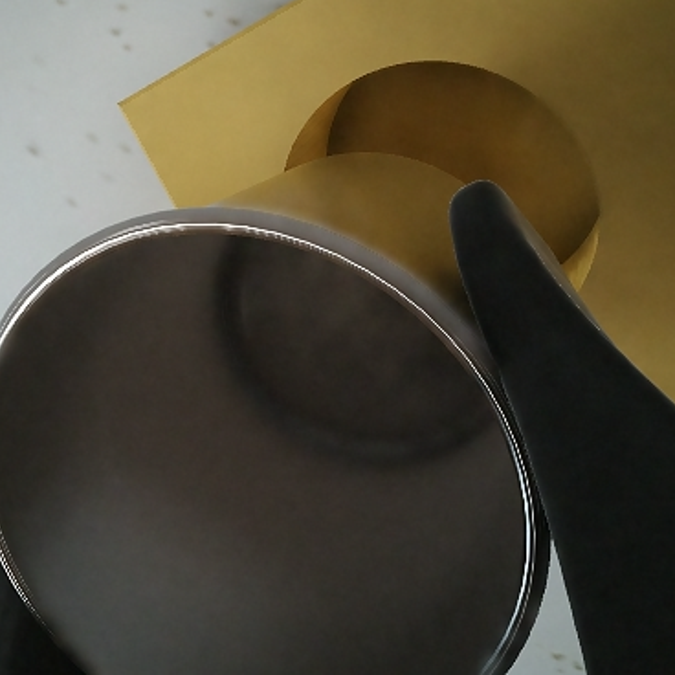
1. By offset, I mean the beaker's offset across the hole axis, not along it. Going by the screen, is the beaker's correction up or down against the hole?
The correction is up on the screen.
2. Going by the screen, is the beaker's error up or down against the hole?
The error is down on the screen.
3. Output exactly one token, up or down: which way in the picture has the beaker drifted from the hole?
down
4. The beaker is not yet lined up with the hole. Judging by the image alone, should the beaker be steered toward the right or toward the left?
Toward the right
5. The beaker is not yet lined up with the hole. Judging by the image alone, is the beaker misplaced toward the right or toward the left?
Toward the left
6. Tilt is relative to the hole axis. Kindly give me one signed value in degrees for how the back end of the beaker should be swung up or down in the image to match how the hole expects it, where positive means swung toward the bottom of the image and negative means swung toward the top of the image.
+11°
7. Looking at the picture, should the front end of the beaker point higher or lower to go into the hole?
higher
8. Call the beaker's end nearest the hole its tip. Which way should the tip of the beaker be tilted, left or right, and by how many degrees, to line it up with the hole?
Right, 3 degrees
